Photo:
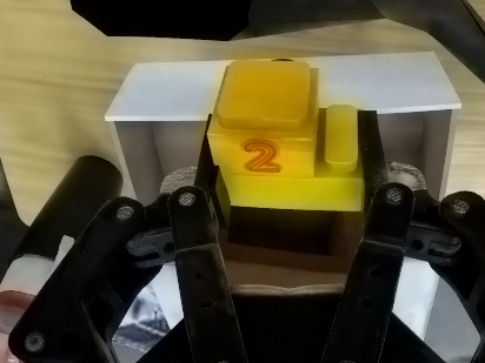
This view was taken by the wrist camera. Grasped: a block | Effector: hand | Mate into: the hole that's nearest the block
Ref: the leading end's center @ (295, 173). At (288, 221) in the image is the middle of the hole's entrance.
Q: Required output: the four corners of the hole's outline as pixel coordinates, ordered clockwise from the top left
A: (233, 185), (341, 201), (349, 257), (227, 242)
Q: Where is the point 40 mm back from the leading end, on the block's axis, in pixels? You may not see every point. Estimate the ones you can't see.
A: (290, 95)
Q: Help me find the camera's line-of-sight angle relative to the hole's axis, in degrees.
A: 45°
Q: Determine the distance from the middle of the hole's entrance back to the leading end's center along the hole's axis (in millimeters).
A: 36.1 mm
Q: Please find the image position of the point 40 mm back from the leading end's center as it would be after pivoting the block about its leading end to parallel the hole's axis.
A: (322, 81)
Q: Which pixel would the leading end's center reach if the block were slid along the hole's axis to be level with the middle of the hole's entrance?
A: (276, 237)
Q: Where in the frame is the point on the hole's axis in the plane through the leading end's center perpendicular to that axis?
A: (307, 158)
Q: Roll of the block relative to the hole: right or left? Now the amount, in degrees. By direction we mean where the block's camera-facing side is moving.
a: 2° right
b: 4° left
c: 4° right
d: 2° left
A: b
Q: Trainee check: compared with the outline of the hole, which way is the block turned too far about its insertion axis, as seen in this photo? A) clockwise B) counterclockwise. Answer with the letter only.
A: A
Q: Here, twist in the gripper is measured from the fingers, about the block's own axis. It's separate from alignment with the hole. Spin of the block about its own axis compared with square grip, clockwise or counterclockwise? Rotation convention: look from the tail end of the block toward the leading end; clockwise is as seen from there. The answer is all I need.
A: clockwise
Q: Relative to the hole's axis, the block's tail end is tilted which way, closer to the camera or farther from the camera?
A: closer
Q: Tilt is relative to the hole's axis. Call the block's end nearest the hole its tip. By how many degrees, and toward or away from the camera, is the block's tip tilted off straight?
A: 15 degrees, away from the camera.
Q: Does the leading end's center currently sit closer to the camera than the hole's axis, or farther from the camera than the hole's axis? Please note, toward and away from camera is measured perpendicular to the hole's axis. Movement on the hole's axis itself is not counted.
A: closer
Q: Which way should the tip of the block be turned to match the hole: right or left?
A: Left
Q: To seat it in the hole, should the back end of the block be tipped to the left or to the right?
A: right
